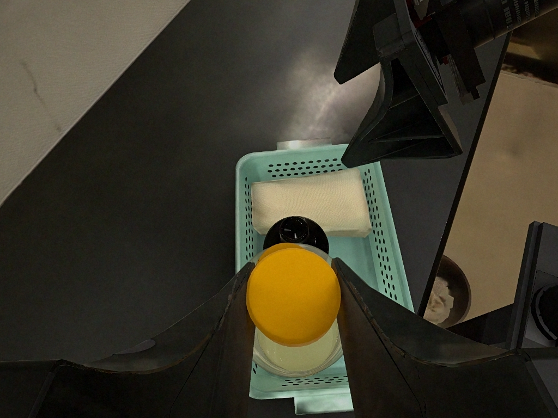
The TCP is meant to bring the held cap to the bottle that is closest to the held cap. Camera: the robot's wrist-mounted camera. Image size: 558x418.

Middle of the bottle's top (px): (285, 270)
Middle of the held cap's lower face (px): (294, 300)
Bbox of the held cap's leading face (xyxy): [251, 259, 337, 347]
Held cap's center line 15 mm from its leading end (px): (292, 292)
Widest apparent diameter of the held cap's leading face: 88 px
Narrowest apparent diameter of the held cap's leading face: 86 px
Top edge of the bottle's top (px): (285, 241)
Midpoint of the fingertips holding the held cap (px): (291, 256)
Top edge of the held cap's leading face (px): (293, 259)
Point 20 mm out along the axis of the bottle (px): (282, 256)
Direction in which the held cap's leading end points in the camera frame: [0.07, 0.44, 0.90]
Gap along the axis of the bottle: 18 mm
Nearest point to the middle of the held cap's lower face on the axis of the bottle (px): (283, 257)
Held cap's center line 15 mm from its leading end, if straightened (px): (292, 292)
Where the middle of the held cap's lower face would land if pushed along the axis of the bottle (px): (295, 309)
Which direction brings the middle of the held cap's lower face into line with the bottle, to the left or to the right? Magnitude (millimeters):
Left, 4 mm
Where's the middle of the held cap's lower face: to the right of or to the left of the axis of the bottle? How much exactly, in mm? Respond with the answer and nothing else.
Right, 4 mm
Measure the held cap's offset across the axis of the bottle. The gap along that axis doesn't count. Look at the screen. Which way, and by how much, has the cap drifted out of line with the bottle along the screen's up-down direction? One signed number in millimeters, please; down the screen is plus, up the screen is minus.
+17 mm
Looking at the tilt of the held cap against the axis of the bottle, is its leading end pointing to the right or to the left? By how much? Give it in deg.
0 degrees
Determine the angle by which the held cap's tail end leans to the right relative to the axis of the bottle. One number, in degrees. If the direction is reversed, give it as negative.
0
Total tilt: 1 degree
